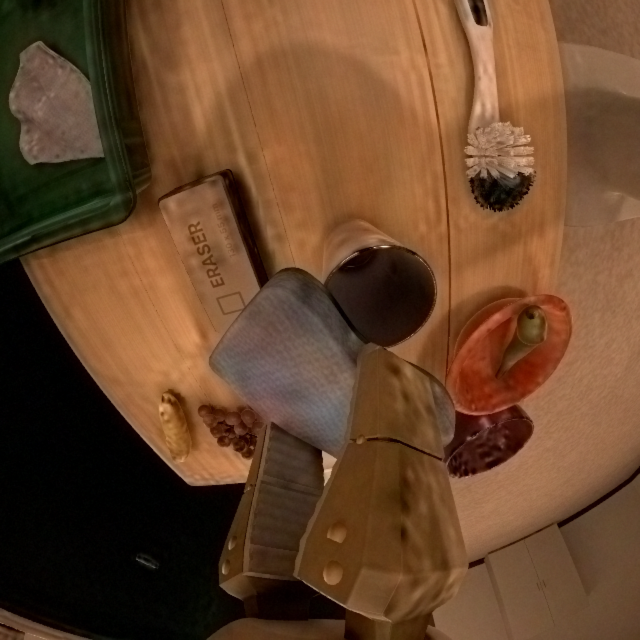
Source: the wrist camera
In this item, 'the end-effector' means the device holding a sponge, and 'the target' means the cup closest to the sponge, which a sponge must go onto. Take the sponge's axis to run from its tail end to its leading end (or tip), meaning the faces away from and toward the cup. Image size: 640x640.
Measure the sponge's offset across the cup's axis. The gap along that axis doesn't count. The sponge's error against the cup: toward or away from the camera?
Away
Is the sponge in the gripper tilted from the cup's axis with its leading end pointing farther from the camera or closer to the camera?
farther
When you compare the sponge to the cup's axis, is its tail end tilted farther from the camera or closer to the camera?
closer
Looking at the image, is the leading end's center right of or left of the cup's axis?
left
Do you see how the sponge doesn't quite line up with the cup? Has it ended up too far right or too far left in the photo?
It's ended up too far left.
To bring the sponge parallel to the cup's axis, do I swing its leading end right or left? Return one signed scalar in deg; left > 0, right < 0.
+18
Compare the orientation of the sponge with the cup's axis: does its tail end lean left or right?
left
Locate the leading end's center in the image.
(339, 378)
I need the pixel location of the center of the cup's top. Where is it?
(380, 303)
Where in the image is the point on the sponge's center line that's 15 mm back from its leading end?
(333, 400)
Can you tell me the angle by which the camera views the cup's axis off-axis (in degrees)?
34
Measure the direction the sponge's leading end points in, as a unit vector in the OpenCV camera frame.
[0.24, -0.53, 0.81]
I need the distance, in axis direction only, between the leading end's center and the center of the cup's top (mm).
49.2
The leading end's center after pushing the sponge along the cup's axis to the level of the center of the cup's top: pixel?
(328, 322)
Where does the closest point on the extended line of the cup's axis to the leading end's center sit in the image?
(404, 355)
